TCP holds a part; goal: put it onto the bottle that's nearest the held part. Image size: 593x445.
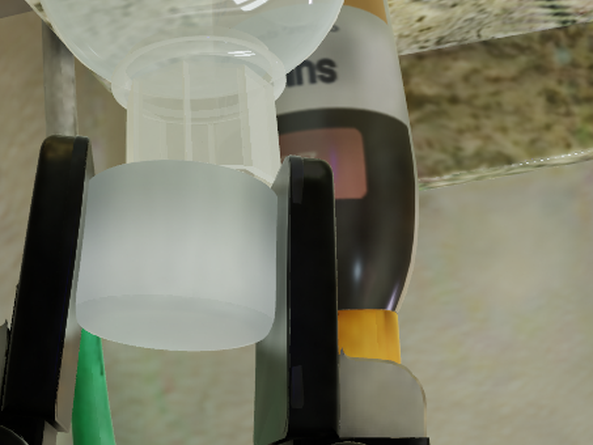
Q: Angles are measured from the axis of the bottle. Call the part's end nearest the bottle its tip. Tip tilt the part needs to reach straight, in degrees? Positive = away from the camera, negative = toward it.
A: -6°
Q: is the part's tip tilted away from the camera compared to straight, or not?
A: yes
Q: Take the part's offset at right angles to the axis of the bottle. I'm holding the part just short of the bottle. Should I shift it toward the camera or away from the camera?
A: I should shift it away from the camera.
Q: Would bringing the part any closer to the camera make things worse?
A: Yes
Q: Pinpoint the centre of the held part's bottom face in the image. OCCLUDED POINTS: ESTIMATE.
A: [180, 204]
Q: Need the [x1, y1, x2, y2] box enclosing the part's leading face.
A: [81, 158, 280, 240]
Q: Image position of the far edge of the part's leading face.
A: [182, 240]
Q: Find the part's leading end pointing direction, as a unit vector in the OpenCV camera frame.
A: [0.05, -0.83, 0.56]
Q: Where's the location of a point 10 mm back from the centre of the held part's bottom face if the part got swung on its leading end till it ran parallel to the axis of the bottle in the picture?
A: [182, 271]
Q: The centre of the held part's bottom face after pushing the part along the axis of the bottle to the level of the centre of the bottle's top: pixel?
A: [180, 188]
